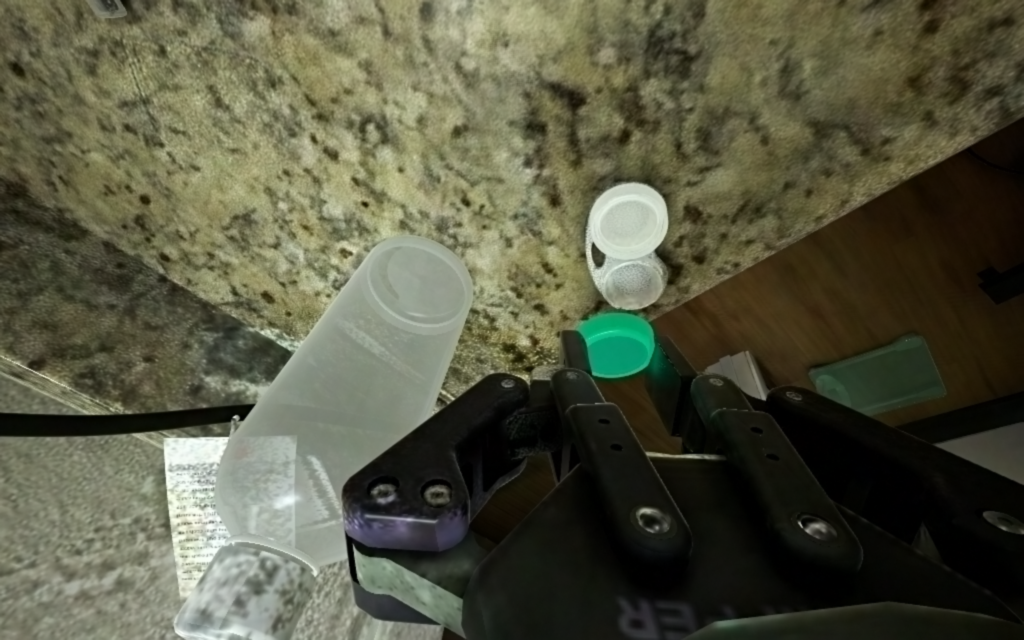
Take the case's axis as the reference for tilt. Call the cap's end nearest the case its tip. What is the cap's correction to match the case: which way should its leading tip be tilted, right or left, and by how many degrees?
Right, 4 degrees
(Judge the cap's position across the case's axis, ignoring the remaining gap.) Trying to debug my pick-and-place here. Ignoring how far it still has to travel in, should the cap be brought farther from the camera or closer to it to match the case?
Farther
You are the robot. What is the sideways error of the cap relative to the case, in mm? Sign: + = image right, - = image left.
-10 mm
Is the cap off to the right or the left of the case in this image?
The left
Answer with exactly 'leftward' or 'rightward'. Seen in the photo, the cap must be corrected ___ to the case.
rightward
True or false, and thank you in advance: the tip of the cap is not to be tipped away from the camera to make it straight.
False
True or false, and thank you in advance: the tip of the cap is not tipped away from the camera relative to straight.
True
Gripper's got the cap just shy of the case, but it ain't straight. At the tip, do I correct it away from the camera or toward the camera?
Away
